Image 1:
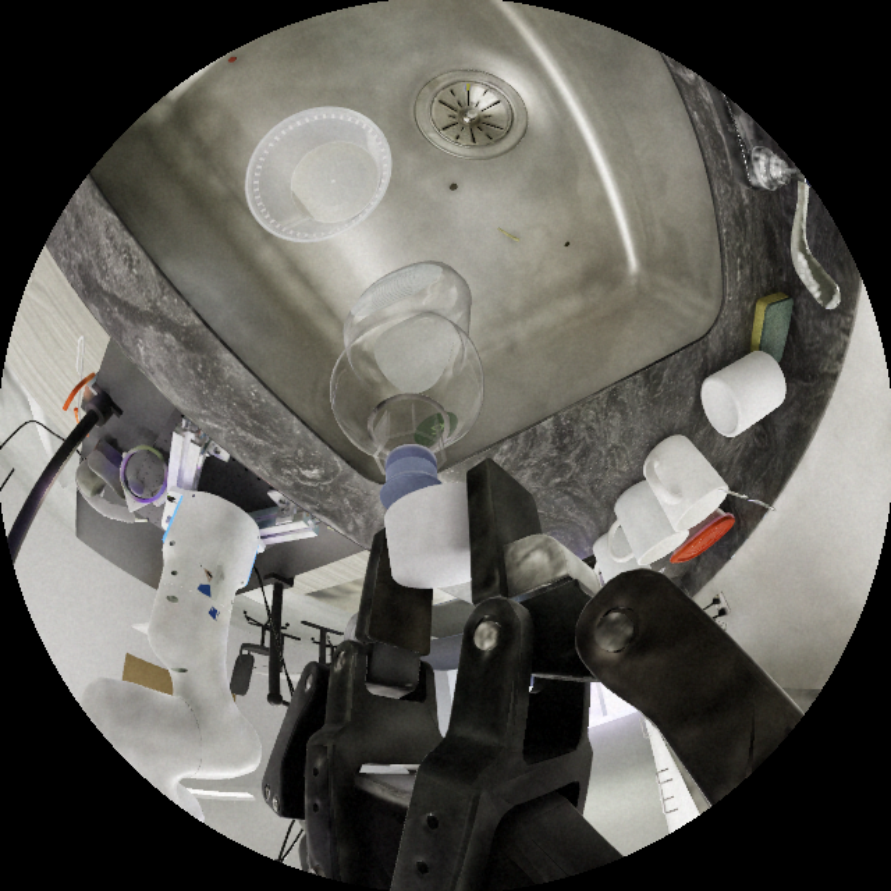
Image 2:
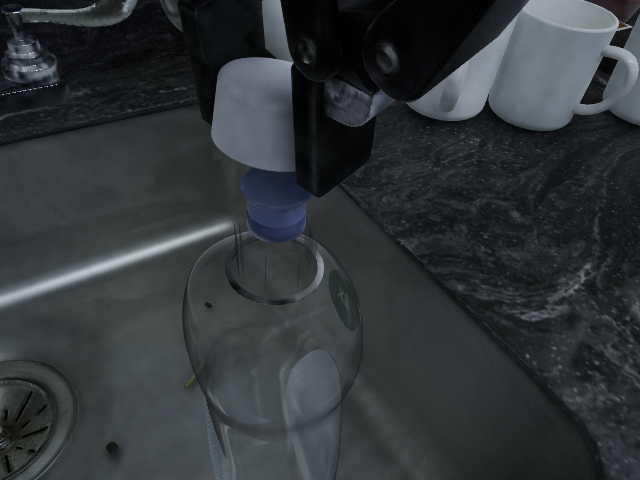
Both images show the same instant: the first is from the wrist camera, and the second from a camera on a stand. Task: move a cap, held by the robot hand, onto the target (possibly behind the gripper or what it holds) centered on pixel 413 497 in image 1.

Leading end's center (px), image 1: (440, 513)
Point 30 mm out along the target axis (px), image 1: (420, 589)
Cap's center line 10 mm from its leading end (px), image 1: (447, 545)
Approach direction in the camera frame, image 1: [-0.12, -0.67, 0.73]
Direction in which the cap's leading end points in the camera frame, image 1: [-0.19, -0.75, 0.63]
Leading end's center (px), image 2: (269, 140)
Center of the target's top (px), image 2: (277, 182)
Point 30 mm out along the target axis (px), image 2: (281, 82)
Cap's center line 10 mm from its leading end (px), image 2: (275, 107)
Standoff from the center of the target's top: 8.8 mm
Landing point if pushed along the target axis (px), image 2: (268, 166)
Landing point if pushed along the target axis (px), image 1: (437, 490)

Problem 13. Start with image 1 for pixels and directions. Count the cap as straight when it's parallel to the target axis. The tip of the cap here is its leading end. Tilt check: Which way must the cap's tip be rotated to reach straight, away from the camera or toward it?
The tip must be rotated 7.6° away from the camera.

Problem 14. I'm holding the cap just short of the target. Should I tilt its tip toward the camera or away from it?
Away from the camera.

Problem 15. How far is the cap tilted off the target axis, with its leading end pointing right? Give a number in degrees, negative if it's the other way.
-4.1

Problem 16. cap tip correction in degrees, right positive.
4.1

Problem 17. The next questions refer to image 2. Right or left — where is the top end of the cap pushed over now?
It is pushed over to the right.

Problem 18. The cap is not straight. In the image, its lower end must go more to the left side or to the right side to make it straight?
right
